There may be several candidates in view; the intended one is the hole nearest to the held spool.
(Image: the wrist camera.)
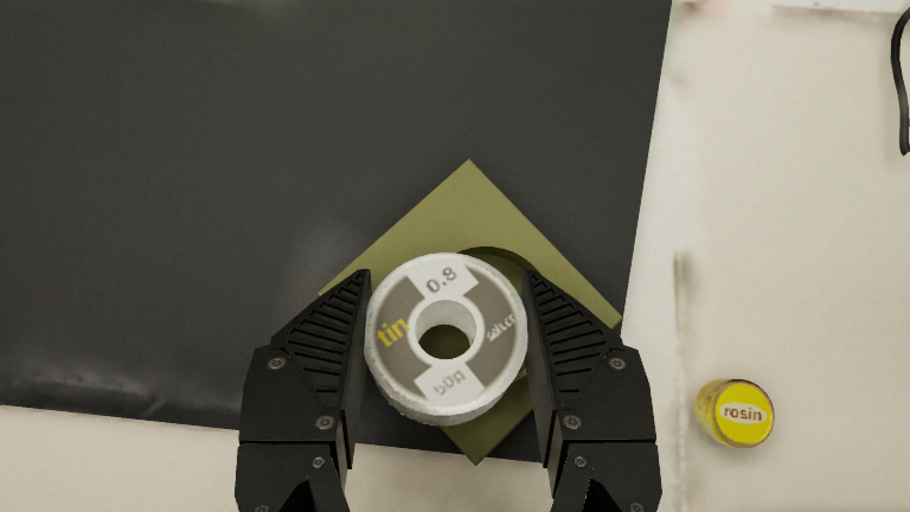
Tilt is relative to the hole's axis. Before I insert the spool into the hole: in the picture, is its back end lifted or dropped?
Lifted
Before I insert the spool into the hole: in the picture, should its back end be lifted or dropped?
Dropped
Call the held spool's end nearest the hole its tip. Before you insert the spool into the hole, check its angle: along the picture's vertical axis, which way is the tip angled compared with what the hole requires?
Down
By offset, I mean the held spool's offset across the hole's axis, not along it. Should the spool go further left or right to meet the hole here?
right
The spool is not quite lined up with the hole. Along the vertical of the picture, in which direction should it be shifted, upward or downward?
Upward
